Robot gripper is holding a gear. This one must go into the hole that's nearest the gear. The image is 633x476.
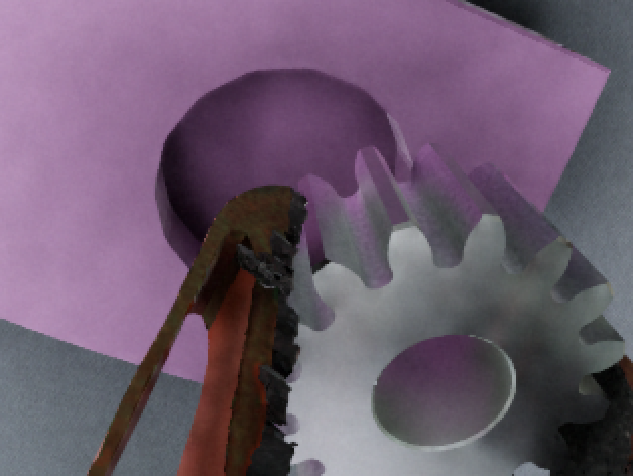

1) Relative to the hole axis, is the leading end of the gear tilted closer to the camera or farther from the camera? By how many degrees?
3.1 degrees farther
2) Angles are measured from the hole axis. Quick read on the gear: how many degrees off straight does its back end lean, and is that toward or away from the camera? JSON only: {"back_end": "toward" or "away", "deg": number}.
{"back_end": "toward", "deg": 3.1}
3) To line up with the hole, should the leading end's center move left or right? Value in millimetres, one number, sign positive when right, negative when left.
-12.1
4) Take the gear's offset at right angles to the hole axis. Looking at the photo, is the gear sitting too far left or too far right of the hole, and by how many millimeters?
Too far right, 12.1 mm
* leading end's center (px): [401, 289]
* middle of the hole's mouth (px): [286, 195]
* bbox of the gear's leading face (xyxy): [243, 142, 546, 411]
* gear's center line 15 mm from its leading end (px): [425, 347]
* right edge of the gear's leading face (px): [545, 239]
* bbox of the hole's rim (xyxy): [156, 68, 414, 306]
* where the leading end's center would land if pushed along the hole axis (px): [355, 187]
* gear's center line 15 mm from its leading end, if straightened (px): [430, 351]
